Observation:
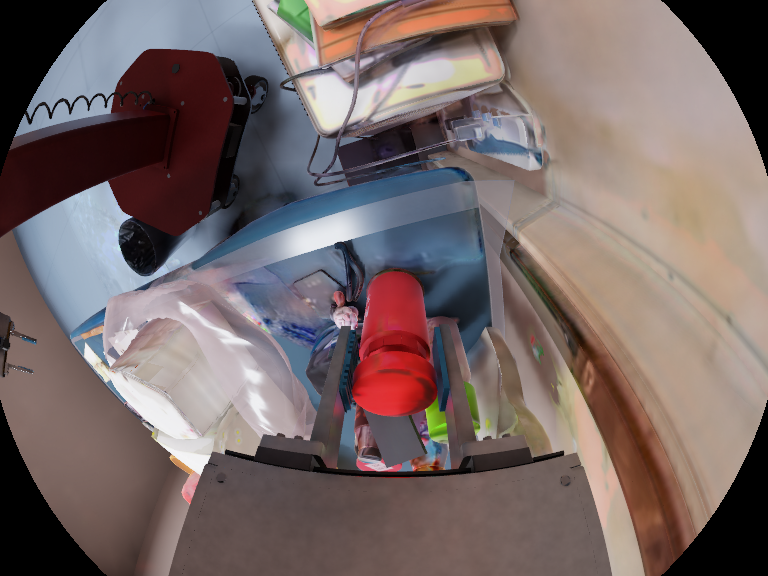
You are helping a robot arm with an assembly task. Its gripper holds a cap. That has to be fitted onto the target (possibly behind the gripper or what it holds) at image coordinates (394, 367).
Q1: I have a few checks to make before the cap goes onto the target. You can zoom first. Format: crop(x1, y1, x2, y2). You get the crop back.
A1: crop(300, 280, 460, 440)
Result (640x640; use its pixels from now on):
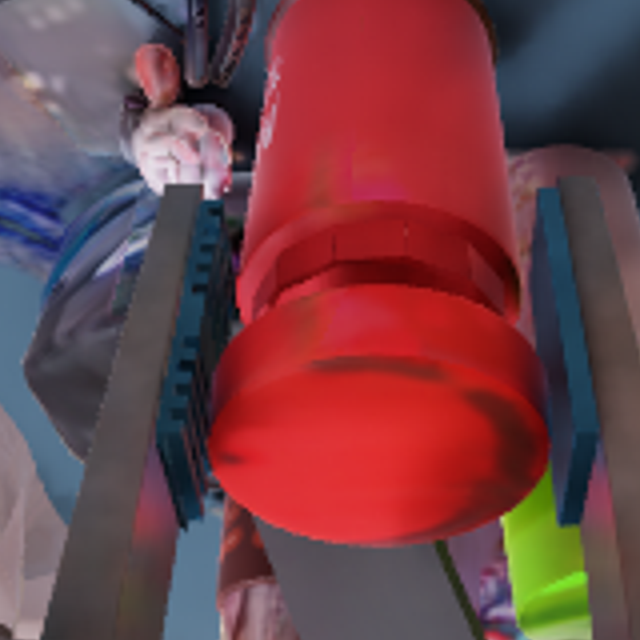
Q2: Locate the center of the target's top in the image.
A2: (379, 348)
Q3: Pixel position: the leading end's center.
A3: (380, 395)
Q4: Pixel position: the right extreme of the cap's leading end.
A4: (546, 394)
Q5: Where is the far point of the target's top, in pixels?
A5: (379, 426)
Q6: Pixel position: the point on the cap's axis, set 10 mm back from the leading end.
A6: (379, 452)
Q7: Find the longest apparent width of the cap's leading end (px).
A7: 334 px
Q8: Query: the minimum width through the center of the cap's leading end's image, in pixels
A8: 204 px
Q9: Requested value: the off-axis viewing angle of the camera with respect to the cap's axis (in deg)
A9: 52 degrees
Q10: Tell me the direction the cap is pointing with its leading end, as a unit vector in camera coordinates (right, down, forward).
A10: [0.04, -0.54, 0.84]
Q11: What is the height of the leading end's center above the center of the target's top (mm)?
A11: 17.4 mm
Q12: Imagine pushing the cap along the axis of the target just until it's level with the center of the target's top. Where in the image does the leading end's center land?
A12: (380, 308)
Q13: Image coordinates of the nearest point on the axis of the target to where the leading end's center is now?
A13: (378, 434)
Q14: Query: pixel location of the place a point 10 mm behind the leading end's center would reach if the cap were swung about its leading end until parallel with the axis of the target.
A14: (379, 451)
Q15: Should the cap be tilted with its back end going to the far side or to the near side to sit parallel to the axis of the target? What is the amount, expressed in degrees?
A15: near side, 1 degree
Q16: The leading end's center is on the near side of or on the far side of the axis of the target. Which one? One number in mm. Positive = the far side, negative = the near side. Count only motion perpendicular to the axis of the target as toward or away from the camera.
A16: -9.4
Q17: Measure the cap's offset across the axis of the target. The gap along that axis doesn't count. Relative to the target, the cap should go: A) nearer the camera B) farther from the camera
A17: B
